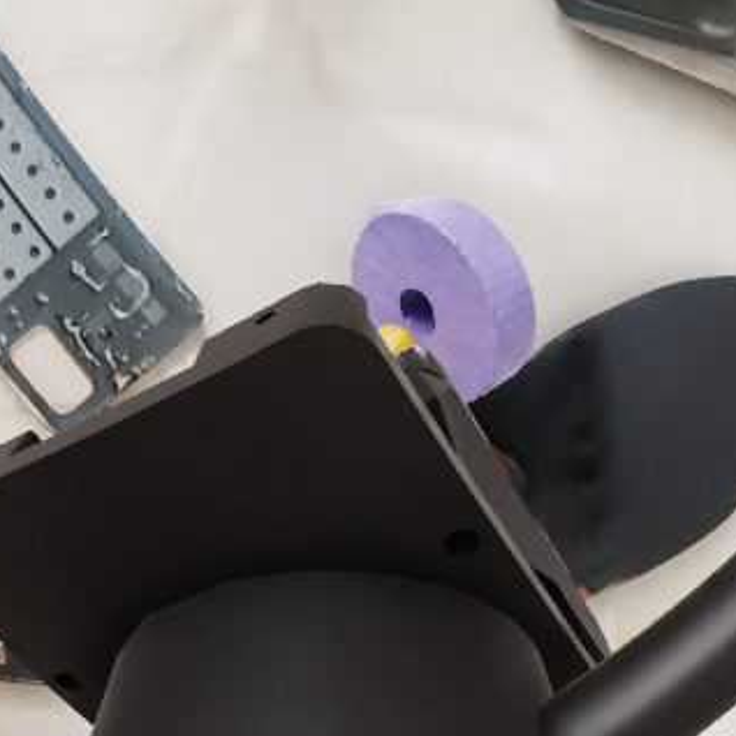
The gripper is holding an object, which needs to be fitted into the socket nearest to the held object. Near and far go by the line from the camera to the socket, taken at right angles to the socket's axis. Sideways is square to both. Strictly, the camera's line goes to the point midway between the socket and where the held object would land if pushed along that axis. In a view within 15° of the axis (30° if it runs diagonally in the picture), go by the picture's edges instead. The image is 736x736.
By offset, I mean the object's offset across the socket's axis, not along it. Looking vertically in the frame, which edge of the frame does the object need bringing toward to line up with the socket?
The top edge

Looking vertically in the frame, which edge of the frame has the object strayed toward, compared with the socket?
The bottom edge

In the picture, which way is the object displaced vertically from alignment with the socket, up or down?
Down

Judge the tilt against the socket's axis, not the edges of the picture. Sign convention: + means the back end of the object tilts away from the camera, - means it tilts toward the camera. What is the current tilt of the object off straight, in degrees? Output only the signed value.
+10

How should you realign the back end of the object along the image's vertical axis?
Tilt it up

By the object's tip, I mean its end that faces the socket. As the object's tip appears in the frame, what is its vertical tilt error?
Tip tilted up

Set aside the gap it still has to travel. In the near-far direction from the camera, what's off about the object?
It's too far from the camera.

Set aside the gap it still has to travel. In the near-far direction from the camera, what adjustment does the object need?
Move it nearer the camera.
